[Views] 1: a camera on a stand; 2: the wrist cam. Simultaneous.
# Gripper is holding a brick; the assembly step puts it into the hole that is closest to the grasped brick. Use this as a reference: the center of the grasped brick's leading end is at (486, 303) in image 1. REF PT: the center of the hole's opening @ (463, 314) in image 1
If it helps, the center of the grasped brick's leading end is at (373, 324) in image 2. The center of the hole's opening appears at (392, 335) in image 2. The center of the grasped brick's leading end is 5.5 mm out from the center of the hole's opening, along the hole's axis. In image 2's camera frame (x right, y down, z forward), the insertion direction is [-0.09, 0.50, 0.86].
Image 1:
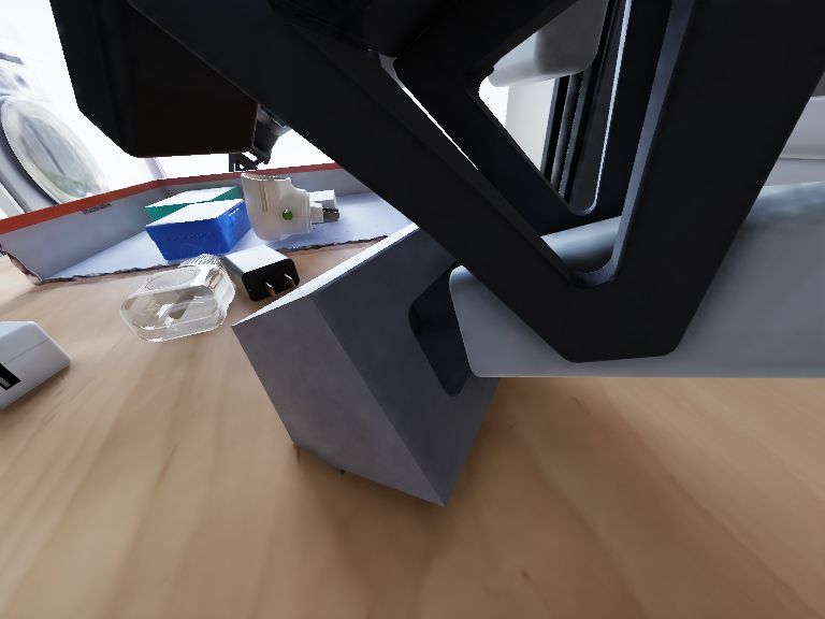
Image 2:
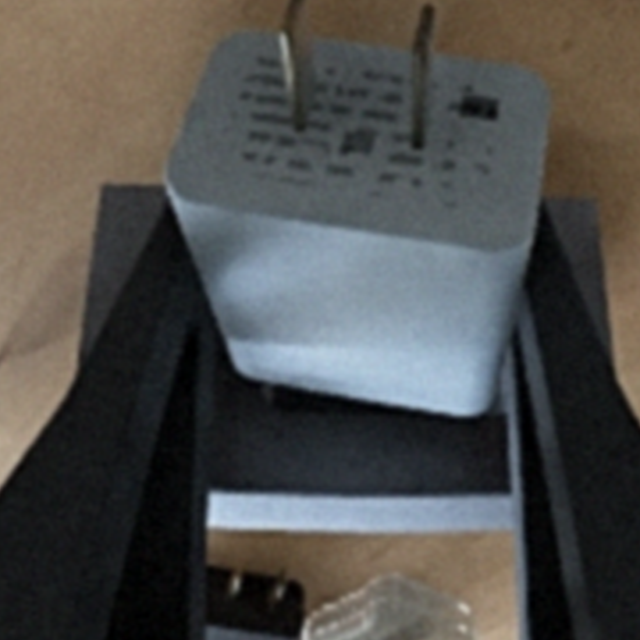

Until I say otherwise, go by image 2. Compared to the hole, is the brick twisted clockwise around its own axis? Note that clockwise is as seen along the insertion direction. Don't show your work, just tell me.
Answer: yes
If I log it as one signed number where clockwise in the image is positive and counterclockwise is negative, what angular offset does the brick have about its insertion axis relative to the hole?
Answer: 11°
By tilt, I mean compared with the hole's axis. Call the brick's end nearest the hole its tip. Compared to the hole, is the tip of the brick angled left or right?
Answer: Right.
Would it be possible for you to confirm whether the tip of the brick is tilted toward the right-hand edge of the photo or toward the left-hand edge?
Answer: It is tilted toward the right-hand edge.
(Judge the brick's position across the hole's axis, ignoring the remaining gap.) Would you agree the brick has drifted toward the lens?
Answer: Yes
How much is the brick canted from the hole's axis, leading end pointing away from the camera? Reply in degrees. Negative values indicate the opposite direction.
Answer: -4
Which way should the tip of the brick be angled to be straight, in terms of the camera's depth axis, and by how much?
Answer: Away from the camera, 4°
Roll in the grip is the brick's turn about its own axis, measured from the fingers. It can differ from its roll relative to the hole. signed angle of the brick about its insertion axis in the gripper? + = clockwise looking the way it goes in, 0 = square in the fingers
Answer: +11°
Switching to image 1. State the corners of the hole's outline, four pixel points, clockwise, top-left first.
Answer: (401, 312), (472, 244), (502, 315), (452, 405)
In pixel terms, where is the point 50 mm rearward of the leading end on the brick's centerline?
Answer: (787, 258)
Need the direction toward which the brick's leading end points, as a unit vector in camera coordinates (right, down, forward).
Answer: [-0.82, 0.13, 0.56]
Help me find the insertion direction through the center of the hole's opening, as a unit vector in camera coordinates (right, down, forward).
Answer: [-0.74, 0.17, 0.66]
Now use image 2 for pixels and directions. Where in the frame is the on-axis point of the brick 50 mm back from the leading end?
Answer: (360, 116)
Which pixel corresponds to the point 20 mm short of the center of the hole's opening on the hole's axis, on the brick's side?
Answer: (404, 286)
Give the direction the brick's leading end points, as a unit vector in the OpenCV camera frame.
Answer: [0.00, 0.58, 0.81]
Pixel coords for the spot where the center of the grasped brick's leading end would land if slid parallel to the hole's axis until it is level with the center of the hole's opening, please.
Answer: (371, 336)
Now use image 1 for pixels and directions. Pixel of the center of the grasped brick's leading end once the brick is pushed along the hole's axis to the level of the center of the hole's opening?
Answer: (468, 307)
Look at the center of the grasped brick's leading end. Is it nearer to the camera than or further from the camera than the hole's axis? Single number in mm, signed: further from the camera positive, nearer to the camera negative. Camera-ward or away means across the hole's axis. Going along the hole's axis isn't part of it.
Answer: 3
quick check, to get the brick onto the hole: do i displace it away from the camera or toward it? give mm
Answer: toward the camera, 3 mm
